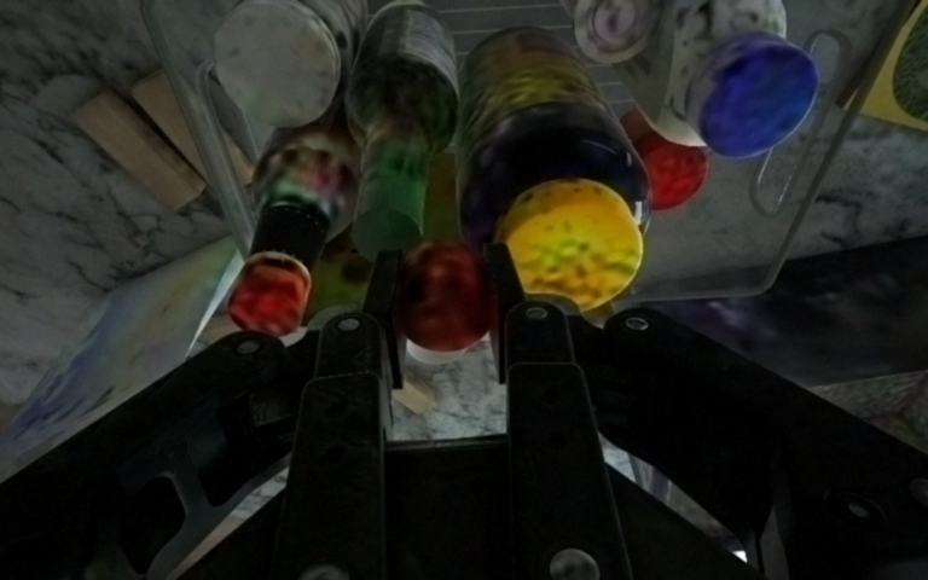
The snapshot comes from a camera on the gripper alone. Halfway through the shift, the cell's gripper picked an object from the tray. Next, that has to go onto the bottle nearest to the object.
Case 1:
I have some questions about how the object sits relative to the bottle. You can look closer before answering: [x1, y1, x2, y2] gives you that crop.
[280, 120, 620, 460]
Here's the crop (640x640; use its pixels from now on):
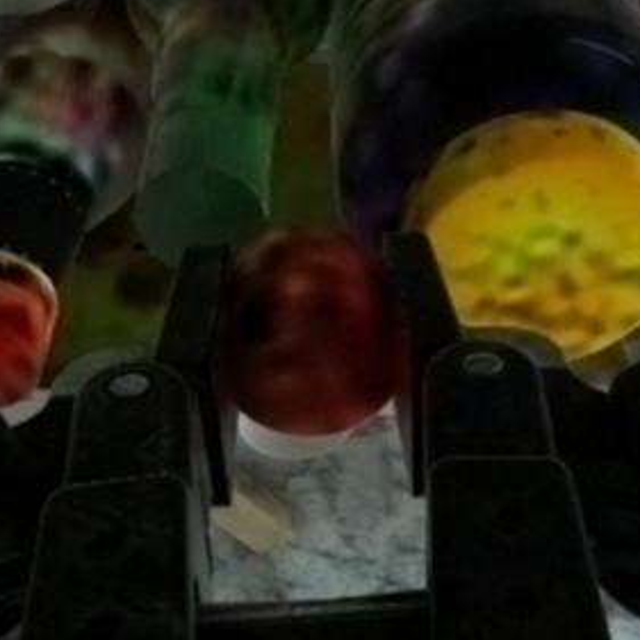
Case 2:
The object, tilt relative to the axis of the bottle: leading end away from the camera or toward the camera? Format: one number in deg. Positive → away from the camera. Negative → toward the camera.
+5
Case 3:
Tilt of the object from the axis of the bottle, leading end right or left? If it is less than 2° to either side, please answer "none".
none
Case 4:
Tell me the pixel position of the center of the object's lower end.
[307, 294]
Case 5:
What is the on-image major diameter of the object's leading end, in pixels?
166
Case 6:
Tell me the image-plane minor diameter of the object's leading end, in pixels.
135
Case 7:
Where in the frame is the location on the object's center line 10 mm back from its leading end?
[308, 335]
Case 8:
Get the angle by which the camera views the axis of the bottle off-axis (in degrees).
37
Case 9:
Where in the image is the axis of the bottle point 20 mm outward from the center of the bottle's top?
[190, 305]
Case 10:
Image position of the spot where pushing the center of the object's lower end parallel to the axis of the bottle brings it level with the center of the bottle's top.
[306, 228]
